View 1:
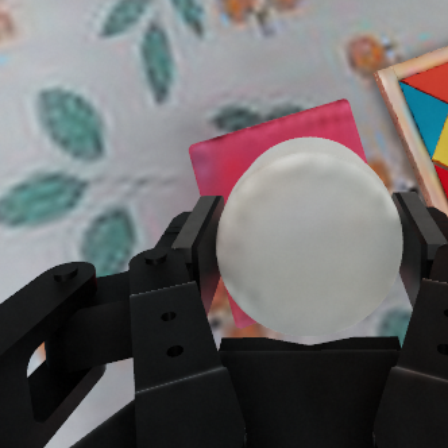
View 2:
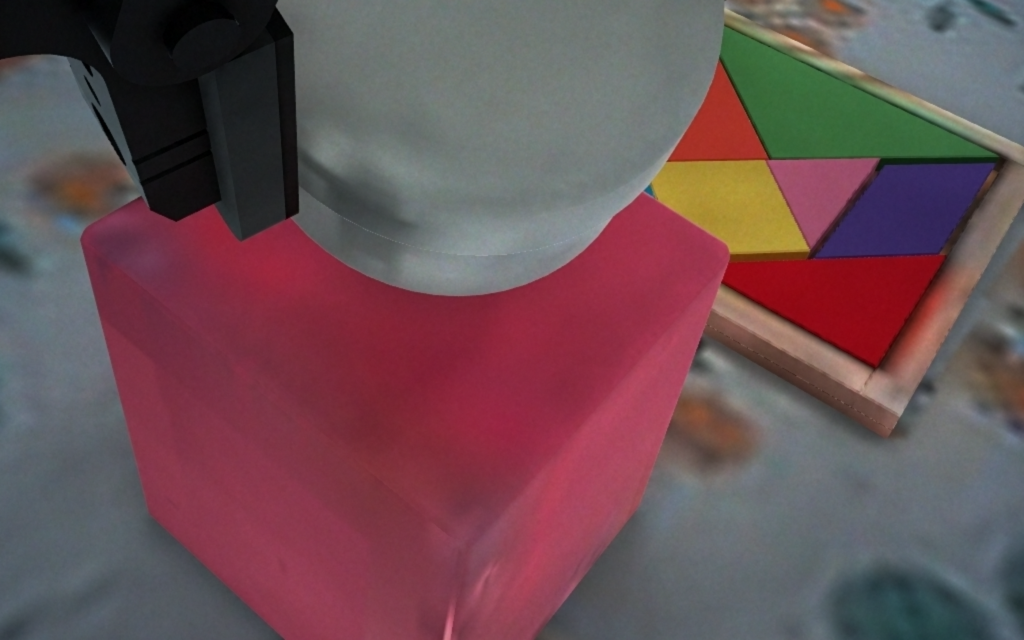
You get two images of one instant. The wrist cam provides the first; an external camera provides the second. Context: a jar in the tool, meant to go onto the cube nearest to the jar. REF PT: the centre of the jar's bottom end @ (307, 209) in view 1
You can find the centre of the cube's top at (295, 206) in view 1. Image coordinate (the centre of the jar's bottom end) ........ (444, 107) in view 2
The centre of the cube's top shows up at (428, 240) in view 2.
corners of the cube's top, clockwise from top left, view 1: (185, 142), (347, 96), (404, 269), (236, 331)
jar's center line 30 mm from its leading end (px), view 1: (307, 250)
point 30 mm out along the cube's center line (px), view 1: (309, 209)
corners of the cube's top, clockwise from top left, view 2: (64, 227), (408, 40), (760, 253), (460, 548)
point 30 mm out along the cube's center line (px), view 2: (445, 66)
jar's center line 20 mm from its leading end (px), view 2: (462, 15)
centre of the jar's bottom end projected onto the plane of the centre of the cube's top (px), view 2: (431, 240)
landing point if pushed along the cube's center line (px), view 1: (296, 207)
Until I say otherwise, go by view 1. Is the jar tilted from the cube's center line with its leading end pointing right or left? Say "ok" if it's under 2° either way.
right
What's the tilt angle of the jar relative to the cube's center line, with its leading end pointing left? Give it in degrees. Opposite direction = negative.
-10
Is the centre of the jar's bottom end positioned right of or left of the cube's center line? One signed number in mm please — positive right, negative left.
0
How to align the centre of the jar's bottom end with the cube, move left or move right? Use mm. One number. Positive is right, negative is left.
0
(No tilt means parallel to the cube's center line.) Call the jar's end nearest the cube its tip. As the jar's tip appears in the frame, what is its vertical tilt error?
Tip tilted up
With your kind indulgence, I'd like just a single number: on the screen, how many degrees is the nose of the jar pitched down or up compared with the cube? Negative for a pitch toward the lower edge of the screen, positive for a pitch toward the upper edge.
+20°
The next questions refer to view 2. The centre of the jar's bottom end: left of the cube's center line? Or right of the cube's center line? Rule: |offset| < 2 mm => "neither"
neither
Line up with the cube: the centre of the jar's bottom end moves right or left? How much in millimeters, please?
0 mm
